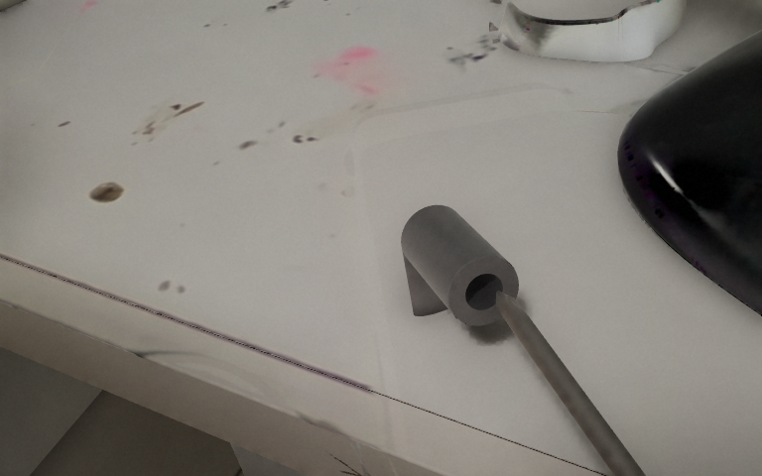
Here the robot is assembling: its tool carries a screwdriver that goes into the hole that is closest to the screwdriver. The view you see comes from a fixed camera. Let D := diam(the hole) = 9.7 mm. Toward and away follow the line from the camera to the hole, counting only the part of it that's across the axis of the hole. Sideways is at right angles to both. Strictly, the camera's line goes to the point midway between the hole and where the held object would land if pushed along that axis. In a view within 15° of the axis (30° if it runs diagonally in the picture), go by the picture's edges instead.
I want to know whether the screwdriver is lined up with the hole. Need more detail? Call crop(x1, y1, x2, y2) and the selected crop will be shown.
crop(400, 210, 570, 380)
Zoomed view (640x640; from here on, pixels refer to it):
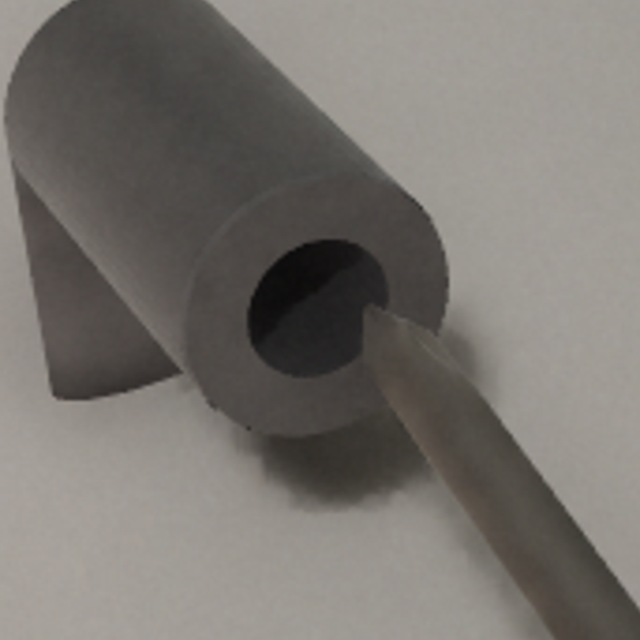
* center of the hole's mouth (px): (318, 308)
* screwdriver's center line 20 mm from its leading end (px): (521, 519)
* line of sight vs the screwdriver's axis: 49 deg
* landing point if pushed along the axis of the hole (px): (332, 269)
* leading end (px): (368, 307)
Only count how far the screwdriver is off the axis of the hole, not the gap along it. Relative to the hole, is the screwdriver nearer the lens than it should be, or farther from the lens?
Nearer
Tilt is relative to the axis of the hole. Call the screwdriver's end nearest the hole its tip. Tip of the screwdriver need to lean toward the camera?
No
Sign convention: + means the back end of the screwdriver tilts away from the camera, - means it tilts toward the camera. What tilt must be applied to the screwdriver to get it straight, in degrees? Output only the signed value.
-13
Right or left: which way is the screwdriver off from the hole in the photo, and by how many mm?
Right, 2.4 mm
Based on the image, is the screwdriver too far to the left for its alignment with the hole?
No
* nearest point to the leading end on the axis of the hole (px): (354, 347)
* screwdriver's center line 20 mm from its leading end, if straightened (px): (510, 456)
